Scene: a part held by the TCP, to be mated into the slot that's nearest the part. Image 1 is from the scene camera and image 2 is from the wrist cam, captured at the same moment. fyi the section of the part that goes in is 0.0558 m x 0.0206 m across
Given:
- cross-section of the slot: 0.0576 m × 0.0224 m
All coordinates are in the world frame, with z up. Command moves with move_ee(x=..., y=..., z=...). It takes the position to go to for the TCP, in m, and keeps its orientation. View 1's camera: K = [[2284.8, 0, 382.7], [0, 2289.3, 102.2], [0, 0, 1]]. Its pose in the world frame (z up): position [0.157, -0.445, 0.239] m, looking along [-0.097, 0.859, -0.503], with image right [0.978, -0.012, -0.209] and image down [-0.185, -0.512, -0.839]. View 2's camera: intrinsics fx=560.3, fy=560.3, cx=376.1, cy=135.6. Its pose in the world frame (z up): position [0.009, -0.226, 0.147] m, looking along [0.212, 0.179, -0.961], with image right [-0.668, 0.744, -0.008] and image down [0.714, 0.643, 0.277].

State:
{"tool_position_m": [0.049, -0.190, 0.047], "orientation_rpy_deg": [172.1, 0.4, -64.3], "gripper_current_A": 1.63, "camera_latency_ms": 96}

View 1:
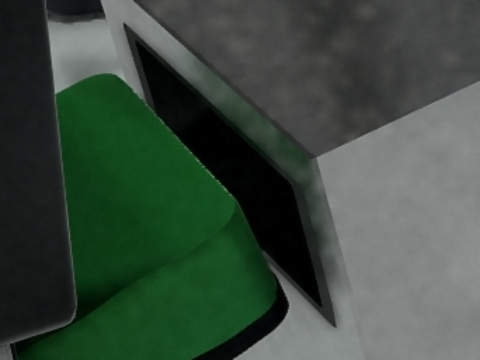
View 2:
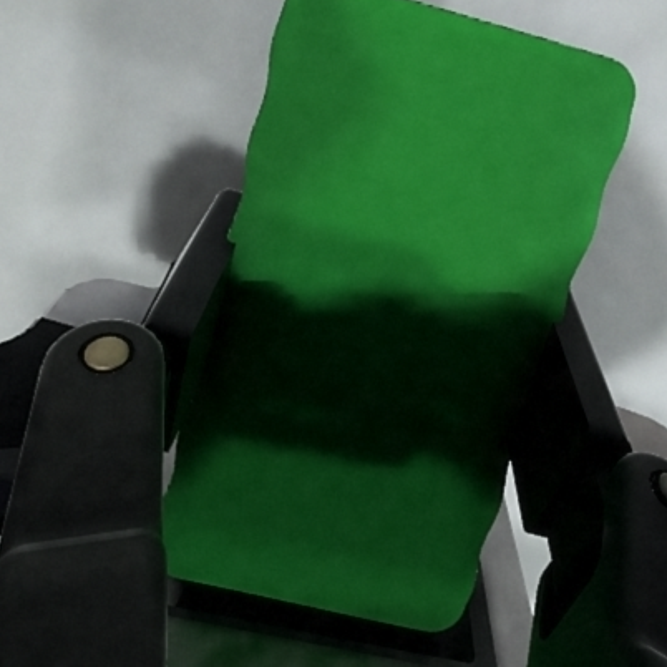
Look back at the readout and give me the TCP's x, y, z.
[0.049, -0.190, 0.047]

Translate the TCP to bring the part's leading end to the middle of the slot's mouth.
move_ee(x=0.051, y=-0.183, z=0.045)
